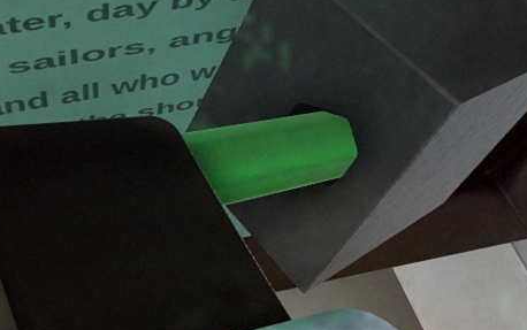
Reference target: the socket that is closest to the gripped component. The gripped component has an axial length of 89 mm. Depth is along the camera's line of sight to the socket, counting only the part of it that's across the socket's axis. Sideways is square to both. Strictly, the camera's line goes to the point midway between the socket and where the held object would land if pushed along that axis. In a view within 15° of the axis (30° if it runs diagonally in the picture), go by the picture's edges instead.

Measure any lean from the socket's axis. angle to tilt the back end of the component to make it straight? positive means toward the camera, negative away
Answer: +5°
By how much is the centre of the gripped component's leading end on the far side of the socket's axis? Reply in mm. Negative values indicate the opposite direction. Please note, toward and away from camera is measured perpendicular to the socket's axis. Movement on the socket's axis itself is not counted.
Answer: -7.2
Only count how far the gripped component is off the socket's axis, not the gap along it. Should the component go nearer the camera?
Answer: No
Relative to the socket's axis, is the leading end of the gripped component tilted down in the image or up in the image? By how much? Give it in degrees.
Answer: down, 9 degrees
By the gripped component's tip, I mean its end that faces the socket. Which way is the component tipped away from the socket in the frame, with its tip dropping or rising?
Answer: dropping
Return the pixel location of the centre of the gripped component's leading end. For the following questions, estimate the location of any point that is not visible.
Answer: (332, 143)
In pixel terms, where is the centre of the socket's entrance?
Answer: (314, 144)
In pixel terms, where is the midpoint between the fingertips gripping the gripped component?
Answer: (47, 184)
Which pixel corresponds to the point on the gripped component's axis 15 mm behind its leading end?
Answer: (245, 161)
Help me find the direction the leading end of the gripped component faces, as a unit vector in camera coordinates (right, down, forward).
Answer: [0.80, -0.12, 0.59]
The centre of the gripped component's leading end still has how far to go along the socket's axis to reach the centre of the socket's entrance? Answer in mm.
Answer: 5.5 mm
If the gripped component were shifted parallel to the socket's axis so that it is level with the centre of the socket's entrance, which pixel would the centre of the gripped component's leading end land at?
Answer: (355, 133)
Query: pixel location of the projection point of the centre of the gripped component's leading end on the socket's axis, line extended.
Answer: (290, 154)
